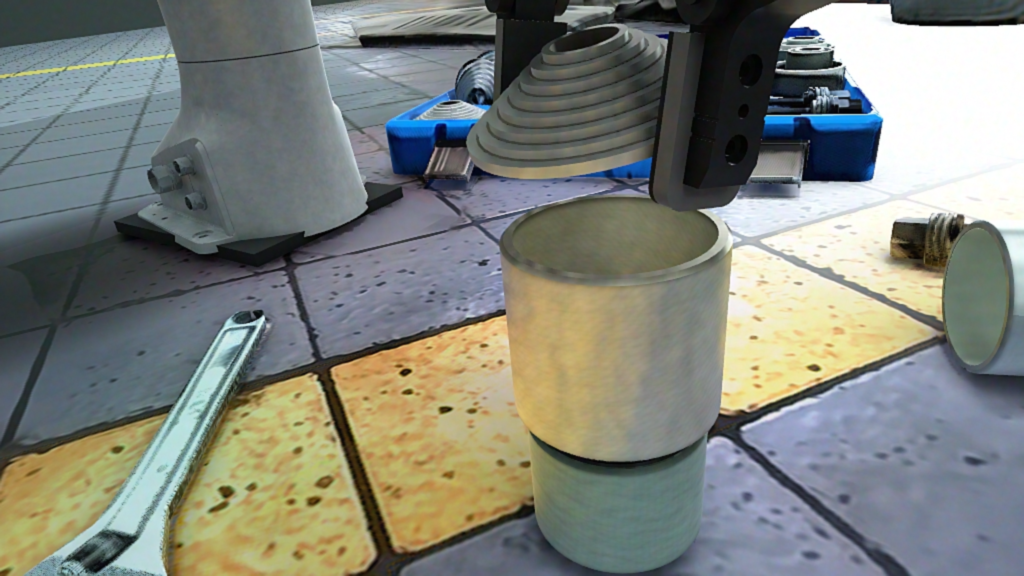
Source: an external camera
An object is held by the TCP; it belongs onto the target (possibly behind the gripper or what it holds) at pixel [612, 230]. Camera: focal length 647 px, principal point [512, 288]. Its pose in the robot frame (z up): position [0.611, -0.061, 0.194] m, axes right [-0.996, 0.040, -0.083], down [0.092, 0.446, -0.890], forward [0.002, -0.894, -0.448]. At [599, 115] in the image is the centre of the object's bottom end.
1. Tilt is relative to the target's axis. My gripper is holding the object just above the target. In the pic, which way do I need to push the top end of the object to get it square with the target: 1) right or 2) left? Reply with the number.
1

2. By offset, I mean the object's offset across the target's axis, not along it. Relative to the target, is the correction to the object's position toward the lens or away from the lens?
Away from the lens

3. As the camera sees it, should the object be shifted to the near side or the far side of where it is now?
the far side

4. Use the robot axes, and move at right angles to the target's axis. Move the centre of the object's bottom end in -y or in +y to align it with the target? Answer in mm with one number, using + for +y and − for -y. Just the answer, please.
-1

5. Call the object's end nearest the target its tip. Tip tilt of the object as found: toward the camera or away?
As found, the tip is tilted 8° away from the camera.

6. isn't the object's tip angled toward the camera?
no

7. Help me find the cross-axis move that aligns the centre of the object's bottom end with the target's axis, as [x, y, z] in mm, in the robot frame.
[-3.4, -1.1, 0.0]

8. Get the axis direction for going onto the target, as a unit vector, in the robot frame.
[0.00, 0.00, -1.00]

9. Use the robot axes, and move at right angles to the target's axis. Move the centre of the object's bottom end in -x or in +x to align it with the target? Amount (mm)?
-x, 3 mm

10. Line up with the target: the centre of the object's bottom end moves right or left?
right

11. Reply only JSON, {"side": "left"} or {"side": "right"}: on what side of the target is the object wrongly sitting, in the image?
{"side": "left"}

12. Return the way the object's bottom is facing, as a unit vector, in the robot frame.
[-0.19, -0.10, -0.98]
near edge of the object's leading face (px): [603, 172]
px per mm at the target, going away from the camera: 1.2
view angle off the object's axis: 71 degrees
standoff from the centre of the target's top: 35 mm
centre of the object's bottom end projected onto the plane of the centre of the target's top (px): [602, 232]
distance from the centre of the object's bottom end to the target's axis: 4 mm
